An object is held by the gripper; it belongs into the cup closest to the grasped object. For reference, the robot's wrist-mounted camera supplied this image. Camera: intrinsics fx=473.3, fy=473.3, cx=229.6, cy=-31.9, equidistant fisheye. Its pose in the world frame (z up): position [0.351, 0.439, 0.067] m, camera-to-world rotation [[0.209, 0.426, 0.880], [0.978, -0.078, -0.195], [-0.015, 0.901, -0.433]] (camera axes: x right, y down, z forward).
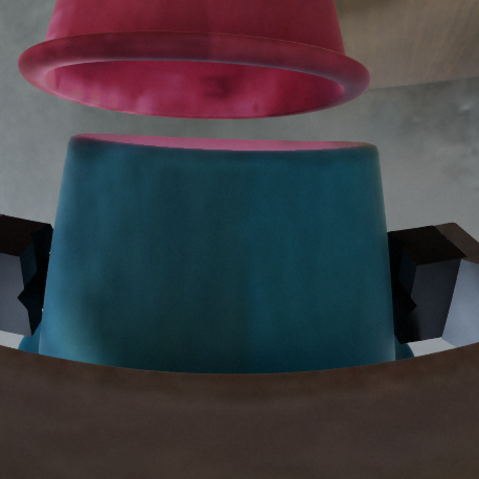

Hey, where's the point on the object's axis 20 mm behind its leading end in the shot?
(220, 245)

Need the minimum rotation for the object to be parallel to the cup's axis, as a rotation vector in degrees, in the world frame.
[-2, -6, 0]

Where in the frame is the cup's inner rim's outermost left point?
(50, 89)

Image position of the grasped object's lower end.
(223, 142)

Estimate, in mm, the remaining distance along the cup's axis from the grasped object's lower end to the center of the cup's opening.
9 mm

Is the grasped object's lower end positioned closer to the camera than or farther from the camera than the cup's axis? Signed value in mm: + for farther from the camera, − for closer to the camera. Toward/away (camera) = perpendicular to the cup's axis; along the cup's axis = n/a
-6

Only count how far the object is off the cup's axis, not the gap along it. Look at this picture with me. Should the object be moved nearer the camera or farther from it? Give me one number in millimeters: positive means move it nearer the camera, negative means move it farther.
-6 mm

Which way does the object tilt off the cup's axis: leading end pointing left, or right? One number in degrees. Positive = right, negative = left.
0.5

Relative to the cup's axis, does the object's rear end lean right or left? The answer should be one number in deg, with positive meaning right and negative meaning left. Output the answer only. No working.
-0.5

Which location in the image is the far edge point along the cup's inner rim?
(195, 117)

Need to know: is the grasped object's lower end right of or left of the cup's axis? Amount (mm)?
6 mm right

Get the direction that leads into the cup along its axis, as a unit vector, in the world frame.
[0.00, 0.00, -1.00]

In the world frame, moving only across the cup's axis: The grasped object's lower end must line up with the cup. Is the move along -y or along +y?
-y

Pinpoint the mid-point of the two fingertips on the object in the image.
(217, 264)

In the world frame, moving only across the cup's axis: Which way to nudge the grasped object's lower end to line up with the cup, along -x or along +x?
+x

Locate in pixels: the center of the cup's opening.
(192, 98)

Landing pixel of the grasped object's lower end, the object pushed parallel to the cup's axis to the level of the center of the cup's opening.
(224, 93)

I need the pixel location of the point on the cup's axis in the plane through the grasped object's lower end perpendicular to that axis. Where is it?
(191, 144)

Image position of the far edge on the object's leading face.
(219, 138)

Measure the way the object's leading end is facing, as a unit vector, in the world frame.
[-0.11, 0.04, -0.99]

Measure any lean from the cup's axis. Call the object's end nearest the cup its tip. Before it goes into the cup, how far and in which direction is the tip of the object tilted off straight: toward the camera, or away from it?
6.6° toward the camera

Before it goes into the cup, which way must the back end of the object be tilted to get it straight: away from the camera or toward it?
The back end must be tilted 6.6° toward the camera.

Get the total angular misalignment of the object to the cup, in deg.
6.7
